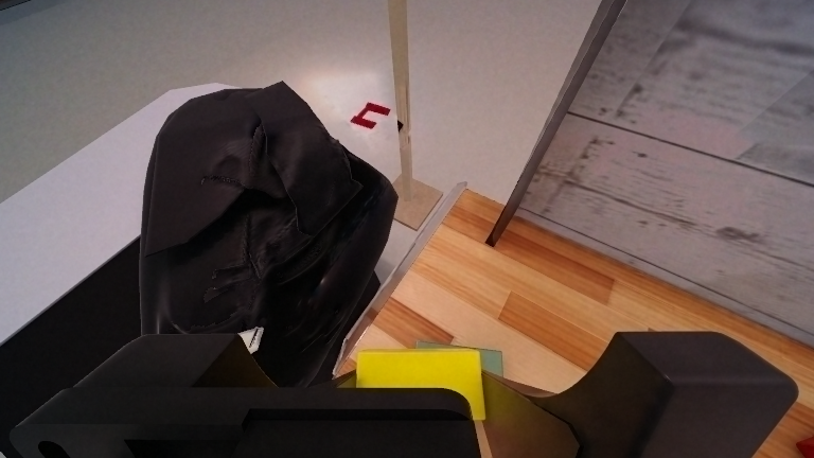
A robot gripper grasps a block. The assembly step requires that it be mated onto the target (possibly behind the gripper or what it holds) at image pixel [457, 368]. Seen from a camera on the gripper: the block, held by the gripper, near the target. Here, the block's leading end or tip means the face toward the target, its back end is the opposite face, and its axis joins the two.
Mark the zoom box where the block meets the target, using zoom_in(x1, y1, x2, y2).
zoom_in(260, 168, 550, 458)
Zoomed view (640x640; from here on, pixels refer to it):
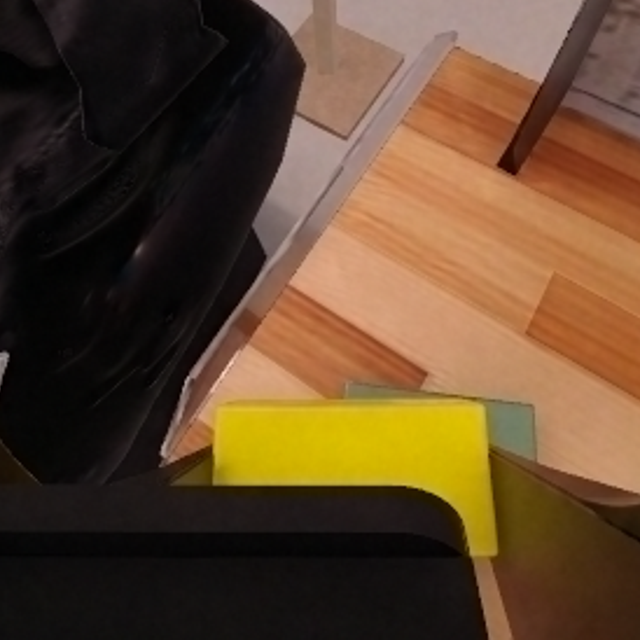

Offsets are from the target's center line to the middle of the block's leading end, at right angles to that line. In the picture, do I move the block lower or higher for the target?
Move it higher in the picture.

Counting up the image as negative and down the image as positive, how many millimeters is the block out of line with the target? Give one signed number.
+6.3 mm

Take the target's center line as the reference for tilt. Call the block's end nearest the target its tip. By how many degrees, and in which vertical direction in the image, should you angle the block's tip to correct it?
10° down

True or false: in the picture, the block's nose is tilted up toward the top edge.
True

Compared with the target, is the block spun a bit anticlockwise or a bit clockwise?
anticlockwise

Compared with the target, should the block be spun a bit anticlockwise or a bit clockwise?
clockwise

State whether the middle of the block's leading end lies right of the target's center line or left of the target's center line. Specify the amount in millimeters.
Left, 26.5 mm

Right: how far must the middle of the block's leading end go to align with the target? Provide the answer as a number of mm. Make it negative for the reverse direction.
26.5
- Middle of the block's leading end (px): (349, 460)
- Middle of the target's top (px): (436, 443)
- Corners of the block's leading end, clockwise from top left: (235, 399), (461, 398), (472, 525), (229, 525)
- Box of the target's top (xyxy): [332, 379, 541, 515]
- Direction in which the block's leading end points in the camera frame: [0.02, 0.37, 0.93]

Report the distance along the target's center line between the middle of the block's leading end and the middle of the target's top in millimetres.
Hard to tell from nearly end-on: roughly 23 to 45 mm. A side view would settle it.
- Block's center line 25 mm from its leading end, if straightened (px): (347, 453)
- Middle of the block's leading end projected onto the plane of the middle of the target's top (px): (350, 466)
